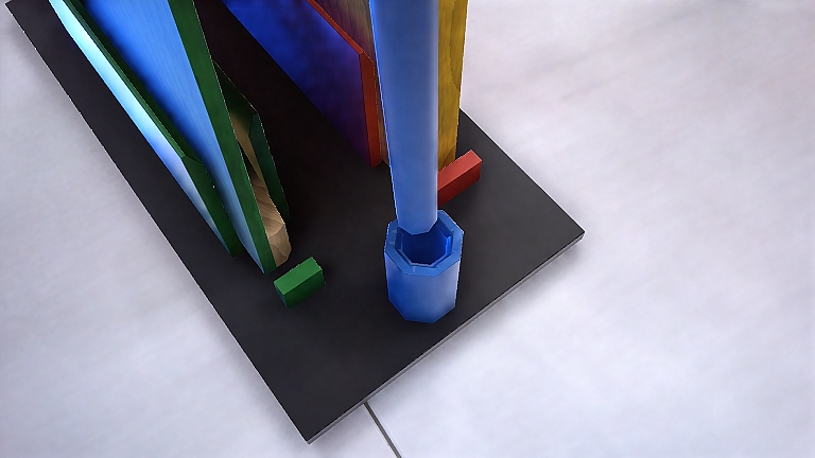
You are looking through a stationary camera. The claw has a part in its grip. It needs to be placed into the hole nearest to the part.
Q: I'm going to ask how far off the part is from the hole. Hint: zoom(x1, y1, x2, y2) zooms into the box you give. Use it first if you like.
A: zoom(310, 120, 460, 270)
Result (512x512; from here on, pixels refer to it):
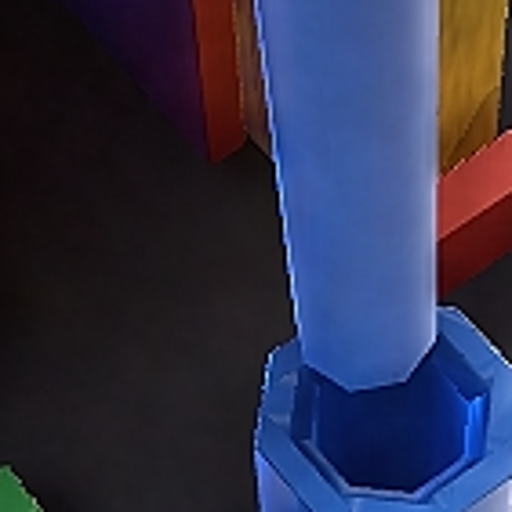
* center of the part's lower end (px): (366, 343)
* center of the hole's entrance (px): (390, 412)
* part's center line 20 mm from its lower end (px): (358, 218)
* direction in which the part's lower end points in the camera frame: [0.04, 0.37, 0.93]
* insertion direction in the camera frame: [0.01, 0.47, 0.88]
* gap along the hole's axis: 4 mm
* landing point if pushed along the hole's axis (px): (366, 368)

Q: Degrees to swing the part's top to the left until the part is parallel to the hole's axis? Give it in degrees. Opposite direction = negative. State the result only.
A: -1

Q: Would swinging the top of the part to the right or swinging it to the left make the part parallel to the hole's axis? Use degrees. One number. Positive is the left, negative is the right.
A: -1

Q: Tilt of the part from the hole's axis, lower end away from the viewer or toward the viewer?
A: away

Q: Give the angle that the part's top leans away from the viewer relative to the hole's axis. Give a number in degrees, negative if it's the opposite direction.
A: -6

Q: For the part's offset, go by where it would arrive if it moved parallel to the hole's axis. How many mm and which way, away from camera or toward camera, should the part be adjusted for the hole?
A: 3 mm toward the camera.

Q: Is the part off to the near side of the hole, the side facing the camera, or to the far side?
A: far
